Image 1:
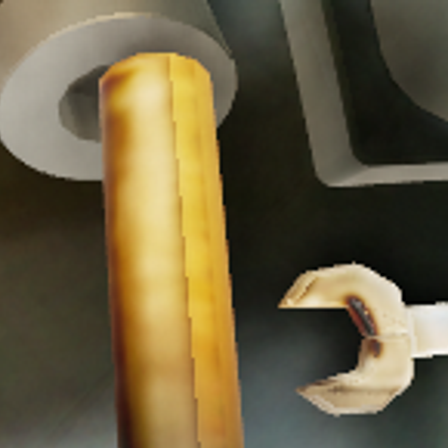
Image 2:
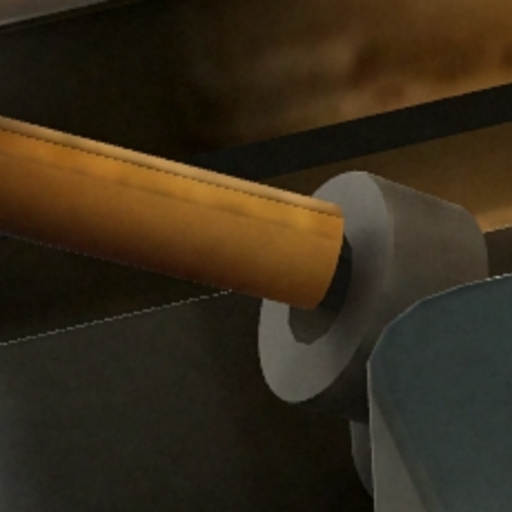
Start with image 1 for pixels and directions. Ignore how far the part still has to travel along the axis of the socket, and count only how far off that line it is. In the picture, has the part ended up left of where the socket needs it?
No
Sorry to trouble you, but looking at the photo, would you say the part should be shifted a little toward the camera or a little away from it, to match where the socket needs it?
away
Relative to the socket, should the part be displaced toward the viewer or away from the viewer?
Away from the viewer
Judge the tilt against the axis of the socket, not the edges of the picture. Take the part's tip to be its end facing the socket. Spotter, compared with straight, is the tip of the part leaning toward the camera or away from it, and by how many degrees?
Toward the camera, 7°
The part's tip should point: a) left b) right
a
